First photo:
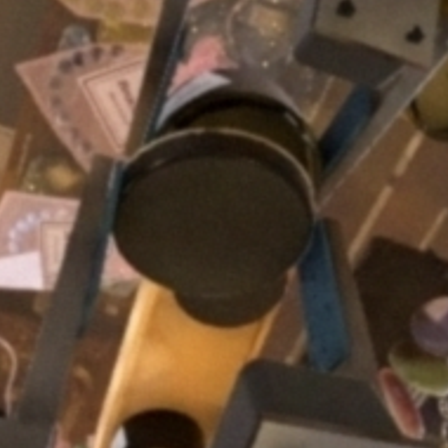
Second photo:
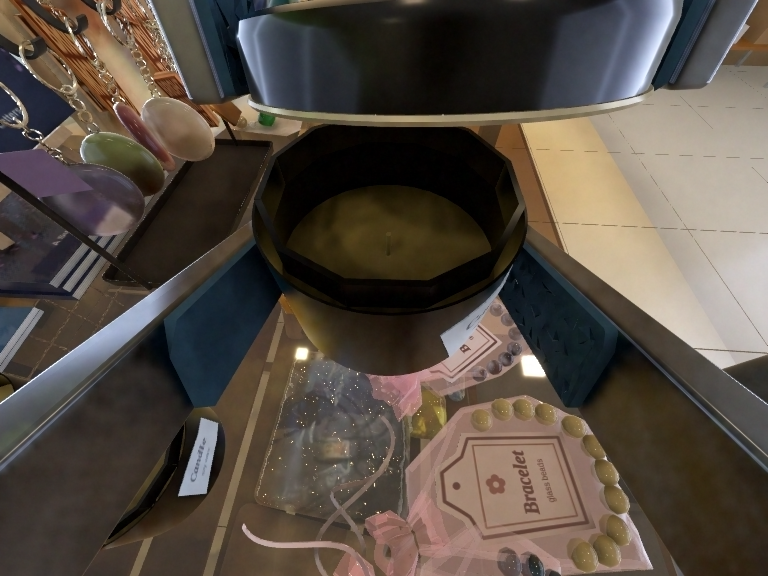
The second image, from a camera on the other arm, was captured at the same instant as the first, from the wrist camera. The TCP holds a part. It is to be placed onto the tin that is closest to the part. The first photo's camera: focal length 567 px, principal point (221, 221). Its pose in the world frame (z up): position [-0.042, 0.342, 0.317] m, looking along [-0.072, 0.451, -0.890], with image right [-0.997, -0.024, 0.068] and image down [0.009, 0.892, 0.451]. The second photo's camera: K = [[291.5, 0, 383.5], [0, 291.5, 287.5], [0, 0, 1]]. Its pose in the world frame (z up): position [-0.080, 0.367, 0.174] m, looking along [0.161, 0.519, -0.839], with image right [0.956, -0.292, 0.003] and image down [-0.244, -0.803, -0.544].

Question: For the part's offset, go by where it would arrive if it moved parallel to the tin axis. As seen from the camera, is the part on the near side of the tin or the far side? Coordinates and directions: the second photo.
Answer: far

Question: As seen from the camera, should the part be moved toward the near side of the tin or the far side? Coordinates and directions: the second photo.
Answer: near

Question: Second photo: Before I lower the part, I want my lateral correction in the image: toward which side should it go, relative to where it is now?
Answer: The left.

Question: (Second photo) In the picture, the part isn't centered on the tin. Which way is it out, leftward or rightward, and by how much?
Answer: Rightward, 8 mm

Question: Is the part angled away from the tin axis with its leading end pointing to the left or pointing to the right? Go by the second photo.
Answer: right

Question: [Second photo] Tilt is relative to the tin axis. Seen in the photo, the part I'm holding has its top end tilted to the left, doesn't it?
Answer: Yes

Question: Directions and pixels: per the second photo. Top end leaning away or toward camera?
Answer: away

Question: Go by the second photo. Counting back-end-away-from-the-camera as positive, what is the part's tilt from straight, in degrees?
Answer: 17 degrees
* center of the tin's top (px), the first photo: (237, 183)
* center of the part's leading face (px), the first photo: (212, 212)
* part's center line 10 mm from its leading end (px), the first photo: (212, 233)
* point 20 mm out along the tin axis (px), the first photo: (243, 207)
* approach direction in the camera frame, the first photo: [-0.07, -0.45, 0.89]
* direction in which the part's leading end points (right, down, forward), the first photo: [-0.01, -0.69, 0.72]
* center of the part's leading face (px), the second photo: (433, 88)
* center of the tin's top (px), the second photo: (389, 179)
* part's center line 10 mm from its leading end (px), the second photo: (437, 17)
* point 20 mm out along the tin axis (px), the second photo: (391, 76)
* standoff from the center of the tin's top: 16 mm
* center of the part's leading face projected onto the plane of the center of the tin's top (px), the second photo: (423, 162)
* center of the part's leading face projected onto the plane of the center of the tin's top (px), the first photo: (210, 193)

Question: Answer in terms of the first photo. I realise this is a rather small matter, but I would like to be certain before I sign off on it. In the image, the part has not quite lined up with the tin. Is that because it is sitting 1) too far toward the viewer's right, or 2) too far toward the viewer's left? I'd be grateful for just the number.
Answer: 2
